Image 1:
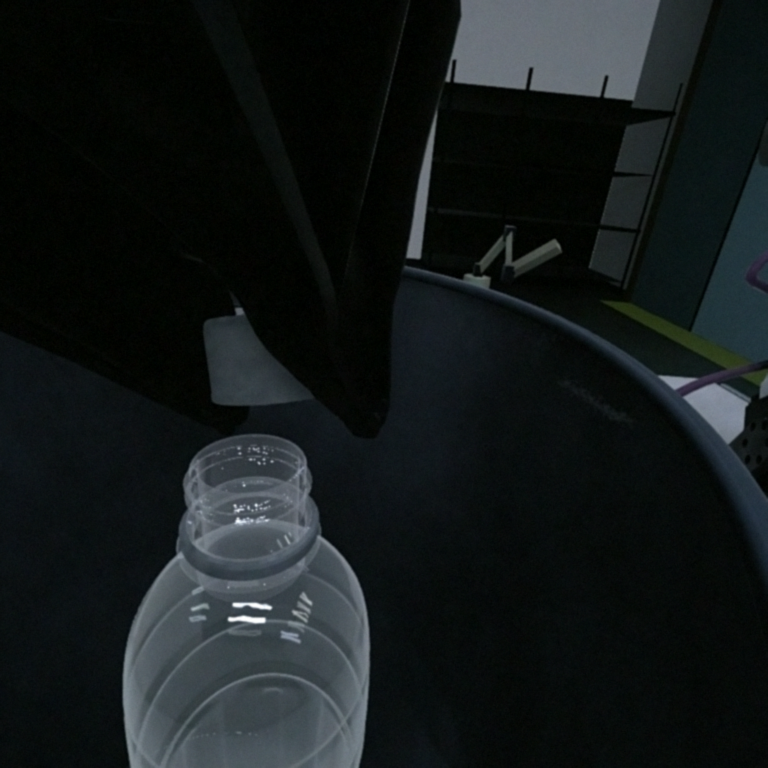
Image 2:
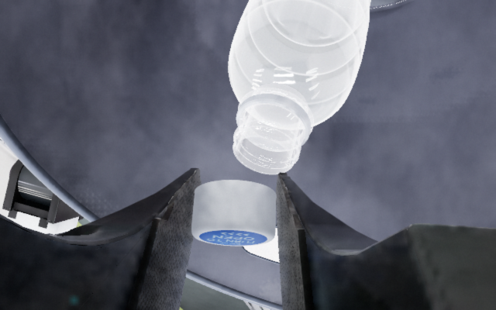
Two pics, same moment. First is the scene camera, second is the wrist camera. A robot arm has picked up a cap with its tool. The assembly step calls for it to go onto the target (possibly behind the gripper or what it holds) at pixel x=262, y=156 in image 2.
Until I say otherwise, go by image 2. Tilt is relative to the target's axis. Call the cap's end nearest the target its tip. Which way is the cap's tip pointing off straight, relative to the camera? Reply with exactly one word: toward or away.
toward
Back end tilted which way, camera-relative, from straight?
Away from the camera.
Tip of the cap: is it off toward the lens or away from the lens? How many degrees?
Toward the lens, 9°
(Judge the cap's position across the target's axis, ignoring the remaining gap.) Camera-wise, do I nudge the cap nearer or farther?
nearer
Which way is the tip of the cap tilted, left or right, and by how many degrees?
Left, 15 degrees
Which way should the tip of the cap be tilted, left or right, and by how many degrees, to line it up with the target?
Right, 15 degrees
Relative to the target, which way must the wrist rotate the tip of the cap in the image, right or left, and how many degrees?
Right, 15 degrees
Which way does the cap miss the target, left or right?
left
